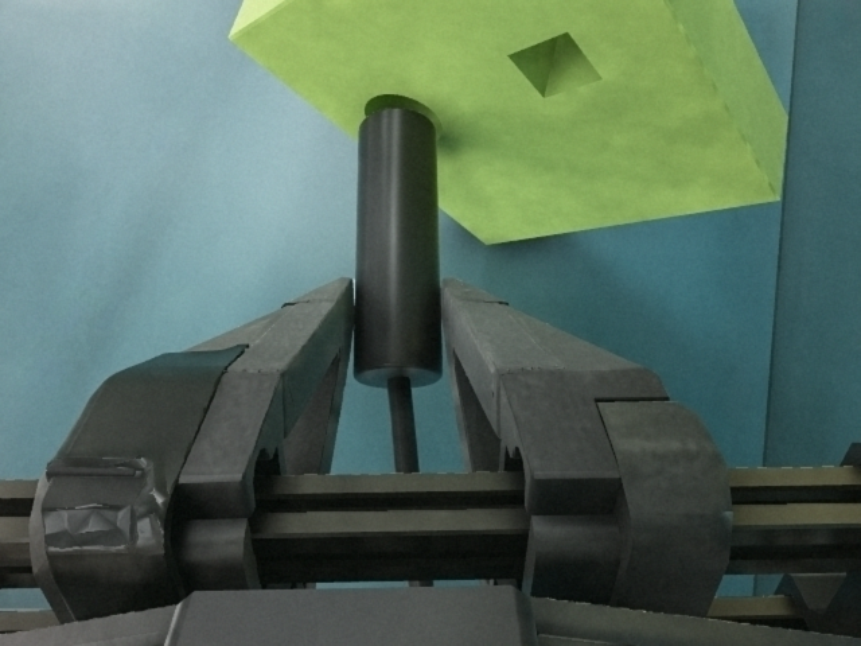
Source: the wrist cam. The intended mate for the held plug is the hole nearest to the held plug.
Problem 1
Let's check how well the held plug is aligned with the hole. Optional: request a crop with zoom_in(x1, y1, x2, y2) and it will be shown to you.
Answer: zoom_in(130, 10, 540, 420)
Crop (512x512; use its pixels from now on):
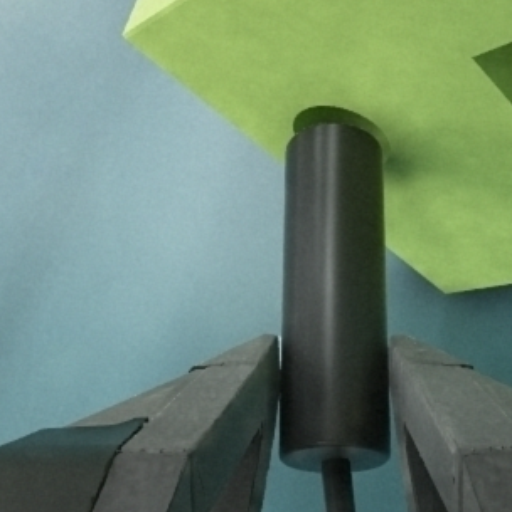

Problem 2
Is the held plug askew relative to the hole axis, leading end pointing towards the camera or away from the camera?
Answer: Away

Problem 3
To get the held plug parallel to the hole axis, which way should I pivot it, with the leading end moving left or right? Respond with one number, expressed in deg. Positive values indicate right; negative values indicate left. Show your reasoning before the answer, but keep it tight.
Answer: Leading end at (334, 152)
50 mm back along its center line: (335, 356)
If it were straight, that would be at (271, 352)
The difference has a component of 61.5 px right
At about 4.88 px/mm, that's 61.5 / 4.88 = 12.6 mm
Its tail end leans asin(12.6 / 50) = 15° that way, so its leading end points left
So: 15

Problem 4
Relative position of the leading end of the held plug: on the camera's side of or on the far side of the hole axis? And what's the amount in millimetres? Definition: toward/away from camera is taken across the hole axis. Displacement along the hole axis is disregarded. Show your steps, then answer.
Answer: Leading end at (334, 152), hole at (341, 139)
Gap along the axis ≈ 5.3 mm
Pushed straight in, it lands at (340, 132)
Its miss has a component of 5.9 px towards the camera
Scale that way ≈ 2.52 px/mm
Offset = 5.9 / 2.52 = 2.3 mm
So: Camera's side, 2.3 mm

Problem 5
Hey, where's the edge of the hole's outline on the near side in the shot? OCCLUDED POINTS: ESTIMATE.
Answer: (350, 110)

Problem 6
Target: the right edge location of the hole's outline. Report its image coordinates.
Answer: (389, 156)

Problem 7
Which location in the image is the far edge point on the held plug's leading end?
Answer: (326, 179)

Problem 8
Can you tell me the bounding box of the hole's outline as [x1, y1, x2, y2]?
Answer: [292, 105, 390, 170]

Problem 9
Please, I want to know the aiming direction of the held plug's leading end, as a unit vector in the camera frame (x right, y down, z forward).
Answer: [-0.02, -0.94, 0.34]

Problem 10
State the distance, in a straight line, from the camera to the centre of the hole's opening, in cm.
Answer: 19.7 cm

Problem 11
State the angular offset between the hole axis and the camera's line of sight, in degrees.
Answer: 56 degrees

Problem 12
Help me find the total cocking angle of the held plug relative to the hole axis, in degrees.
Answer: 15 degrees
